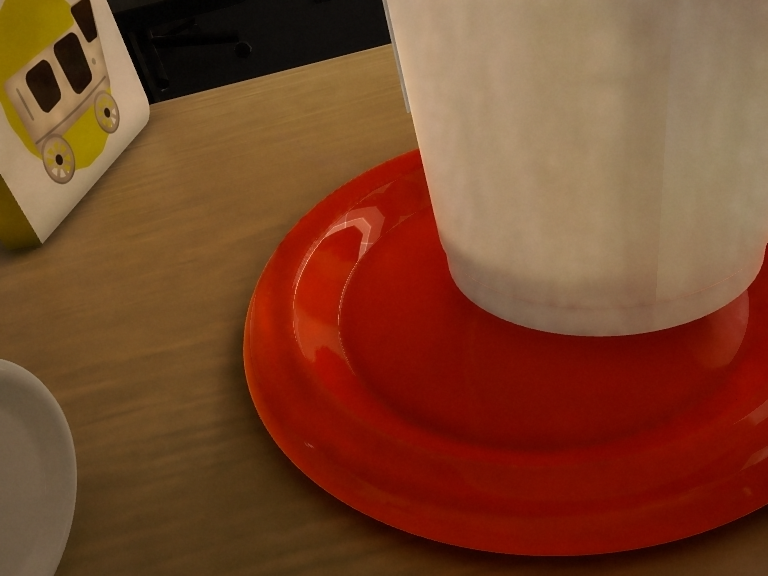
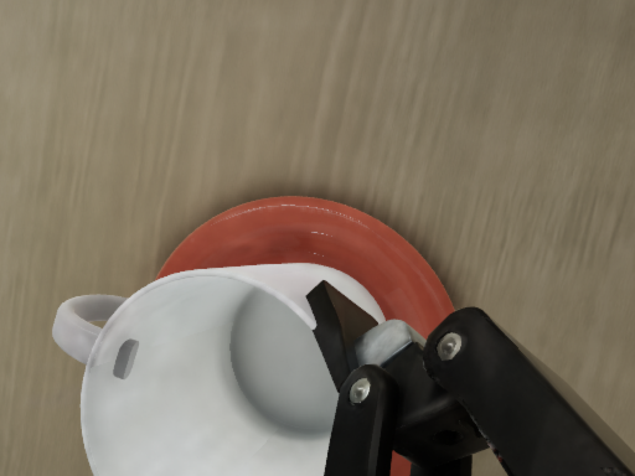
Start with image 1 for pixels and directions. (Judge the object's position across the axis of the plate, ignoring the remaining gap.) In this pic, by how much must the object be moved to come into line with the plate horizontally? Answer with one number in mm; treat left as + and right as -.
+14 mm
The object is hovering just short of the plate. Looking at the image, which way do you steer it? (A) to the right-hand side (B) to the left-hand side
B
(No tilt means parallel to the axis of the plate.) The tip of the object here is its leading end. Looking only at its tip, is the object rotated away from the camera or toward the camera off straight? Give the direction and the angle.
Toward the camera, 4°
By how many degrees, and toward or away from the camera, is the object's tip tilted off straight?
4 degrees, toward the camera.
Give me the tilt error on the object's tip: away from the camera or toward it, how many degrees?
Toward the camera, 4°
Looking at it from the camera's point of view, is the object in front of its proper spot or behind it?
front
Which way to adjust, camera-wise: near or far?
Far.
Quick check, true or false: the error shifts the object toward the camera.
True
